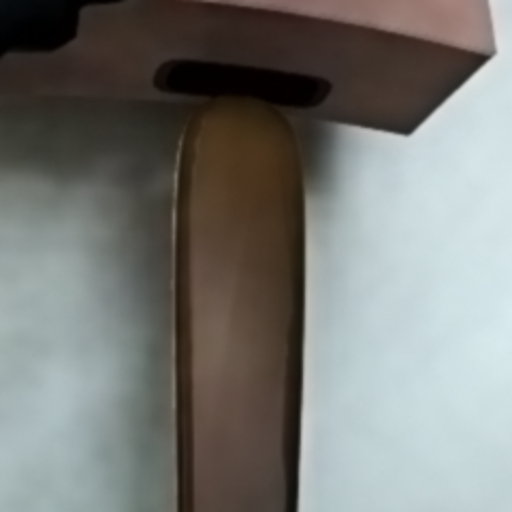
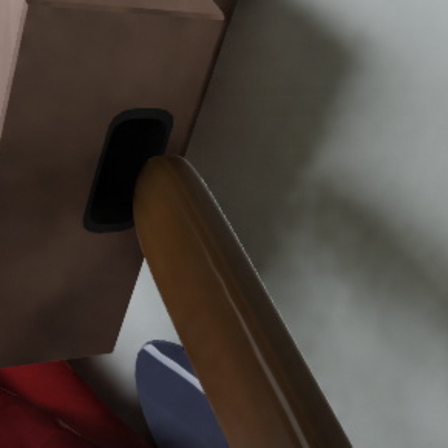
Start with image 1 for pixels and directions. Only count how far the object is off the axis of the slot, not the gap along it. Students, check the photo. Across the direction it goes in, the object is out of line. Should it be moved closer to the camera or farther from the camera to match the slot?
Closer
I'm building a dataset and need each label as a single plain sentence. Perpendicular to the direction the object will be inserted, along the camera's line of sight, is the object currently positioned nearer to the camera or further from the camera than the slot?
It is positioned further from the camera.
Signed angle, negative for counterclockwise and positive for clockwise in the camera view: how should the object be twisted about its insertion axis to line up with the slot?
2°
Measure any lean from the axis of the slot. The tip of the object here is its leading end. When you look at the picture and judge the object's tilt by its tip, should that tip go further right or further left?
The tip should go further left.
